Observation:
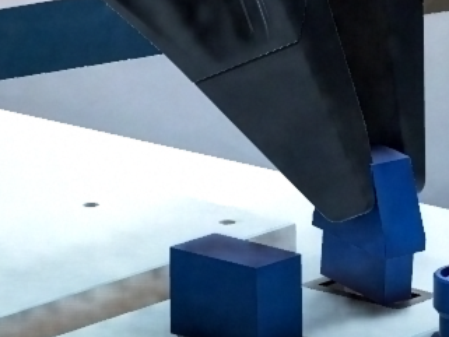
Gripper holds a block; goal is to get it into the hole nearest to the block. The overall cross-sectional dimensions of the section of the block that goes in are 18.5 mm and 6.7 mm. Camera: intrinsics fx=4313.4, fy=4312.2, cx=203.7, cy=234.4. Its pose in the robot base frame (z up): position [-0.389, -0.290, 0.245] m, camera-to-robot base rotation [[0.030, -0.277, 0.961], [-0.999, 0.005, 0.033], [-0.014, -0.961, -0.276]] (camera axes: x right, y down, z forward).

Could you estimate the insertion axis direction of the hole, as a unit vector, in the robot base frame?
[0.00, 0.00, -1.00]
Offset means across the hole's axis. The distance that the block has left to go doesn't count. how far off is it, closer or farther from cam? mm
closer, 2.4 mm
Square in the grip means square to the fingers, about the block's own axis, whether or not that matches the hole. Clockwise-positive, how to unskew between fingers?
-11°
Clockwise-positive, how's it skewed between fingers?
+11°
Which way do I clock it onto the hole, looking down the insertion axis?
Counterclockwise
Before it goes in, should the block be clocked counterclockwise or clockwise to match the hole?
counterclockwise
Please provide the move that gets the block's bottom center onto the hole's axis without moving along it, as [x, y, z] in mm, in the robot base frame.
[2.4, -0.9, 0.0]
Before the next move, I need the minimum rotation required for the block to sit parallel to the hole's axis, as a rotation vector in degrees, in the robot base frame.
[-3, 4, 0]
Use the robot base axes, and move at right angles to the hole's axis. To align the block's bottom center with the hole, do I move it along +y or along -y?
-y
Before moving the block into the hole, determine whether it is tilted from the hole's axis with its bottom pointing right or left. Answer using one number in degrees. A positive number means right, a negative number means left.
-3
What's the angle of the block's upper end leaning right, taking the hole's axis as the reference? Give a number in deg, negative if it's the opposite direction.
3
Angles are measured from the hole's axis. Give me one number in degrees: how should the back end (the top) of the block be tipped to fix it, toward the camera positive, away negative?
-4°
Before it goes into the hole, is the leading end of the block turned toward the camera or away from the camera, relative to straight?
away
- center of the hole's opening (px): (369, 289)
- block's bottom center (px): (365, 286)
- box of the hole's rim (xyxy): [316, 275, 423, 304]
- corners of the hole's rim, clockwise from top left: (316, 284), (342, 275), (423, 295), (397, 304)
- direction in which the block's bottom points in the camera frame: [-0.04, 0.94, 0.35]
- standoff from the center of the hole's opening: 1.4 mm
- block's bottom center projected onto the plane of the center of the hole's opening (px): (365, 293)
